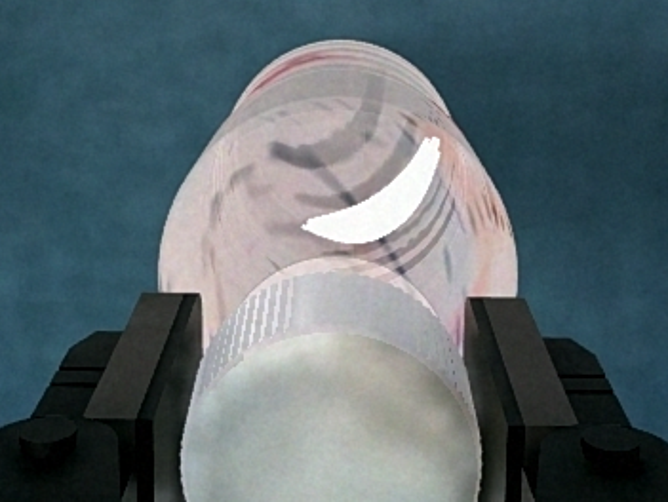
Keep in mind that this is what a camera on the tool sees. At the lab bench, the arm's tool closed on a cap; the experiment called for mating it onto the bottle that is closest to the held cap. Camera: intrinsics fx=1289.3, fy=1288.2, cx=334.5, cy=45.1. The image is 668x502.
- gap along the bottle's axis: 24 mm
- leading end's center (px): (332,401)
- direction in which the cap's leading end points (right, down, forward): [0.01, -0.15, 0.99]
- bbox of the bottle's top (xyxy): [220, 258, 450, 483]
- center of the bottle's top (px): (335,371)
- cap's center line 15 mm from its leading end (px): (331,461)
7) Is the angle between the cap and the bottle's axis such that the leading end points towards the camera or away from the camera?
towards
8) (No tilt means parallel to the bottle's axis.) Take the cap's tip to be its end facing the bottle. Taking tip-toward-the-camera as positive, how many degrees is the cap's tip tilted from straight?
4 degrees
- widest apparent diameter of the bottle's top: 233 px
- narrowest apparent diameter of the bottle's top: 225 px
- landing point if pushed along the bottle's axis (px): (334,339)
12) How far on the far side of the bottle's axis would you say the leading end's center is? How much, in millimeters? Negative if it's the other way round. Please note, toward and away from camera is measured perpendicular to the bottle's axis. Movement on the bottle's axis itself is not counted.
-5
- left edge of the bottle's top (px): (218,368)
